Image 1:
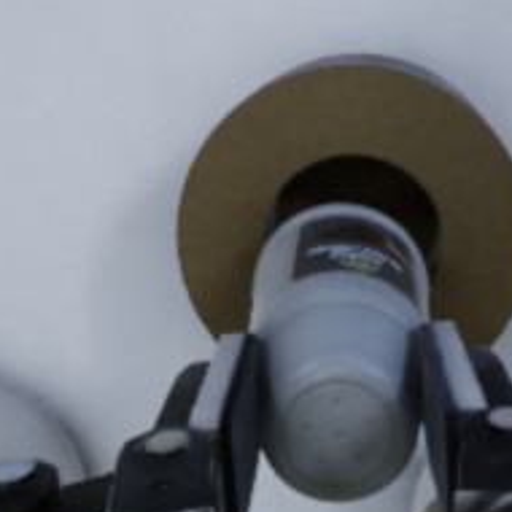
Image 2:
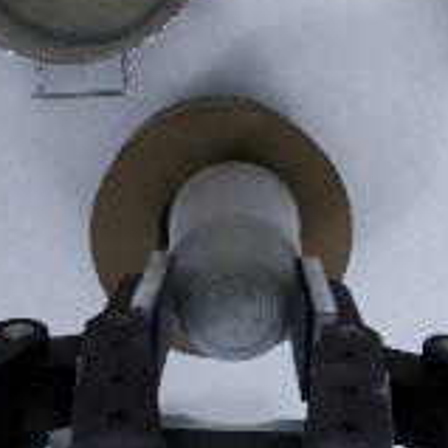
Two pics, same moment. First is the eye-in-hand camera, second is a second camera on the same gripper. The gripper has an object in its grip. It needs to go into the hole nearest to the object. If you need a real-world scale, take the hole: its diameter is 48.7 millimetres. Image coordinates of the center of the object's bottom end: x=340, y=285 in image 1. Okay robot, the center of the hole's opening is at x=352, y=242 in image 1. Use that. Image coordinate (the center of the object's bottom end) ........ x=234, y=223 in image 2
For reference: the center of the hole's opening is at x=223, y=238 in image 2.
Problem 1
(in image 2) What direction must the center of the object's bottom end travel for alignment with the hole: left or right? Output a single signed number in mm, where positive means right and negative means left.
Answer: -4.7
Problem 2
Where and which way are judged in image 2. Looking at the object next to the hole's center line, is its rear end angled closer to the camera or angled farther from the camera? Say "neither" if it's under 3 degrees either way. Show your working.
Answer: If it were straight, the object would be seen about 18° from end-on
It's seen about 18° from end-on
Its rear end leans 18 - 18 = 0°
Final answer: neither
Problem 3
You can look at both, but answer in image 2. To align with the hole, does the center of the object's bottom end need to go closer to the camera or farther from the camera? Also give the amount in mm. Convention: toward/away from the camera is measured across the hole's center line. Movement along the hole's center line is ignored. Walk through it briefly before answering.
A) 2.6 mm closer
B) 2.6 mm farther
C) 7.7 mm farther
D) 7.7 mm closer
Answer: Image 2: leading end at x=234, y=223, hole at x=223, y=238
Image 1: leading end at x=340, y=285, hole at x=352, y=242
Let g be the gap along the axis, d the offset away from image 2's camera, and s the offset to the right in image 2
s ≈ 4.7 mm
In image 2 it looks -4.3 mm out along the axis: 0.32 g + 0.95 d - 0.03 s = -4.3
In image 1 it looks 11.5 mm out along the axis: 0.31 g - 0.88 d + 0.37 s = 11.5
Solving: g = 9.7 mm, d = -7.7 mm
Final answer: C
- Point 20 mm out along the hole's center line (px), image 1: x=348, y=268
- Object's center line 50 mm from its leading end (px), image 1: x=338, y=374
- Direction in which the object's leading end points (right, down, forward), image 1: [-0.02, -0.14, 0.99]
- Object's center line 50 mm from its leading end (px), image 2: x=234, y=281
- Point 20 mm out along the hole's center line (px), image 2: x=225, y=257
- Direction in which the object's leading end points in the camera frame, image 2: [0.00, -0.22, 0.98]
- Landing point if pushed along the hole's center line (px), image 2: x=232, y=216
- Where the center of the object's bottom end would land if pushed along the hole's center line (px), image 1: x=342, y=273
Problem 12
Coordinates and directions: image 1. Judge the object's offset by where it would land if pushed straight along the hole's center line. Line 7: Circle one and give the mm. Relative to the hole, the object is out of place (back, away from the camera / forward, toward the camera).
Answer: Back, away from the camera, 8.9 mm
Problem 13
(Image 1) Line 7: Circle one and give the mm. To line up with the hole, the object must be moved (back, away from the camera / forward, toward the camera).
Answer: Forward, toward the camera, 8.9 mm
